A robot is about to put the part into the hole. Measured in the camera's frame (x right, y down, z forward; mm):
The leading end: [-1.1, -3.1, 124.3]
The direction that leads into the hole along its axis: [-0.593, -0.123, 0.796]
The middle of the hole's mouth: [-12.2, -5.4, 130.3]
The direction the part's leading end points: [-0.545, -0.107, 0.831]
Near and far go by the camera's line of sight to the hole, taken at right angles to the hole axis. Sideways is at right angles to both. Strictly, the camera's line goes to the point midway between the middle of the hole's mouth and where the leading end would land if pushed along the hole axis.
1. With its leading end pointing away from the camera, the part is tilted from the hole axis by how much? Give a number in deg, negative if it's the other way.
+3.5
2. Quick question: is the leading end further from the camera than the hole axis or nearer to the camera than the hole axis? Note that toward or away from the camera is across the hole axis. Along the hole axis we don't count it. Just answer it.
Further
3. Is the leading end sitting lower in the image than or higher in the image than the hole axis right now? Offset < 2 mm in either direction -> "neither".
neither
